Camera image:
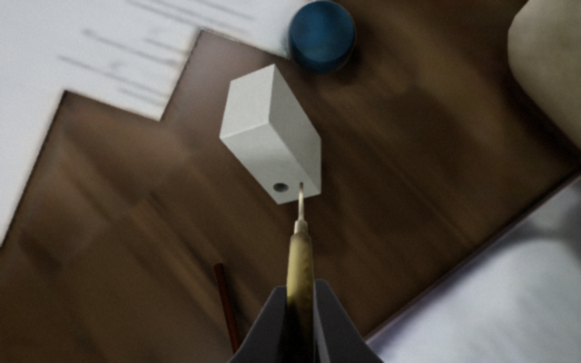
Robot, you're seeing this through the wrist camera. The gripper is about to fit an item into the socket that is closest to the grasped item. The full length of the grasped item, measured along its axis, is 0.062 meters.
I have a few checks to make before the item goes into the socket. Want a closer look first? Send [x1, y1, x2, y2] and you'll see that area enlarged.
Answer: [250, 150, 370, 270]
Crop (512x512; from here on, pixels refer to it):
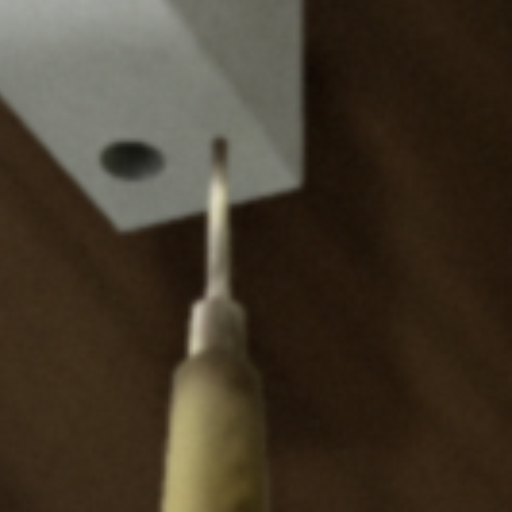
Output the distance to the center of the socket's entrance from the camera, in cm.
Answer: 14.9 cm
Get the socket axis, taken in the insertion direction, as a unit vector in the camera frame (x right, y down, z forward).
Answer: [0.04, -0.79, 0.61]
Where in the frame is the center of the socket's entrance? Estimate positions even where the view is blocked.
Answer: (132,161)
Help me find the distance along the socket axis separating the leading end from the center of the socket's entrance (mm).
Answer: 0.9
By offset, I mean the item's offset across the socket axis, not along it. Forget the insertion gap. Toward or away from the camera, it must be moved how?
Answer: Away from the camera
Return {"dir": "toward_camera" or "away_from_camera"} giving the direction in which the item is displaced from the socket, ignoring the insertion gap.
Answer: {"dir": "toward_camera"}
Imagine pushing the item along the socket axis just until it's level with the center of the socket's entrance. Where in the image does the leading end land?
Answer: (220,127)
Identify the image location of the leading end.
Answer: (219,136)
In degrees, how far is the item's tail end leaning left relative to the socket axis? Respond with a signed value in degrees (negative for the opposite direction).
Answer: -1
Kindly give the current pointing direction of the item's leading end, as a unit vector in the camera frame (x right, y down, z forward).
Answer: [0.02, -0.81, 0.59]
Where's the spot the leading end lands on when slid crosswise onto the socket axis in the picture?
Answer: (131,170)
